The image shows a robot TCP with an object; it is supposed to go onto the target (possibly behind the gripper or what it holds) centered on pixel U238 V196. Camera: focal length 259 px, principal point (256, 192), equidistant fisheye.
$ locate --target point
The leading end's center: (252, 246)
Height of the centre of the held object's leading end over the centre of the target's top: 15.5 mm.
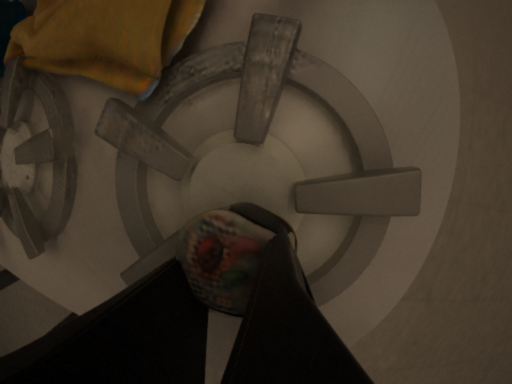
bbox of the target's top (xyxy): [189, 142, 292, 246]
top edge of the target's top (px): (238, 142)
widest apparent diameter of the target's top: 106 px
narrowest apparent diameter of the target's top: 101 px
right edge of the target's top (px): (292, 198)
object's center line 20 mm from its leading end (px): (240, 274)
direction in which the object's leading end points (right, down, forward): [0.16, -0.19, 0.97]
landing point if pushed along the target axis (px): (258, 232)
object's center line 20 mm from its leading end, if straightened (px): (240, 274)
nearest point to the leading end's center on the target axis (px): (228, 206)

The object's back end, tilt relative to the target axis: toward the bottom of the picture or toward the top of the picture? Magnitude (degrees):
0 deg

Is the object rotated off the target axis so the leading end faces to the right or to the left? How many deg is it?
right, 1 deg

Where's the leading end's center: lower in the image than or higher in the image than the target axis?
lower

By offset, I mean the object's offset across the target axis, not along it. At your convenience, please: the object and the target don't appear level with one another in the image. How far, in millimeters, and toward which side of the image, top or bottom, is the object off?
Toward the bottom, 14.4 mm
